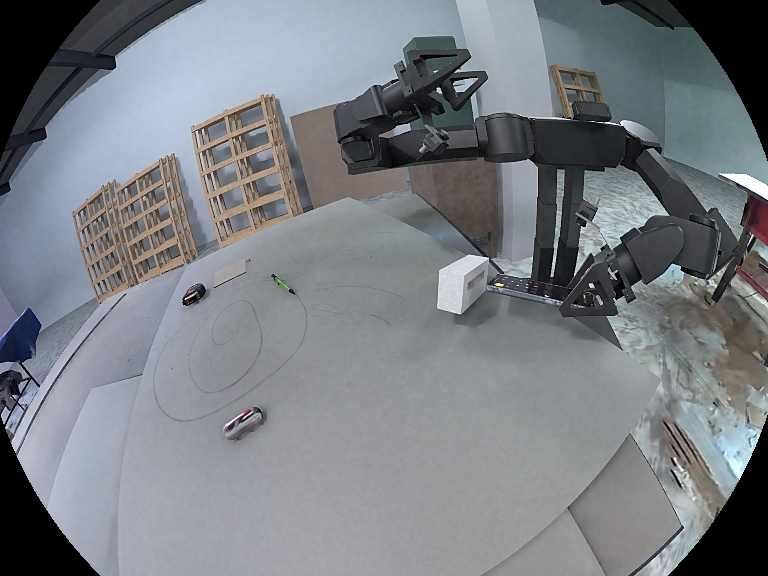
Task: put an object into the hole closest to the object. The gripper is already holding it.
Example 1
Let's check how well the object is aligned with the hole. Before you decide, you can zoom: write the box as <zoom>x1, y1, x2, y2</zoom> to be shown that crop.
<zoom>430, 150, 630, 350</zoom>
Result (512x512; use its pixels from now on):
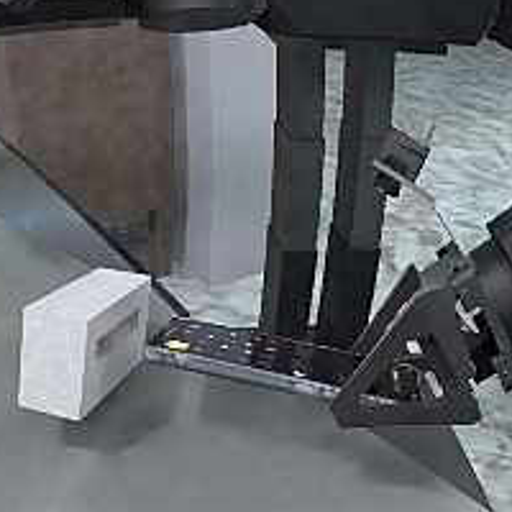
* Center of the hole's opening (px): [119, 333]
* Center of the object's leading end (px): [157, 335]
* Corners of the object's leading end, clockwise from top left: [141, 342], [172, 316], [170, 330], [139, 358]
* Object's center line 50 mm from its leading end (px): [236, 352]
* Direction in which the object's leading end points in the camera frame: [-0.79, -0.20, 0.57]
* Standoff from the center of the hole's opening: 22.7 mm
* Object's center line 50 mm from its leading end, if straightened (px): [236, 352]
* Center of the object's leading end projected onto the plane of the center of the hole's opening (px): [122, 328]
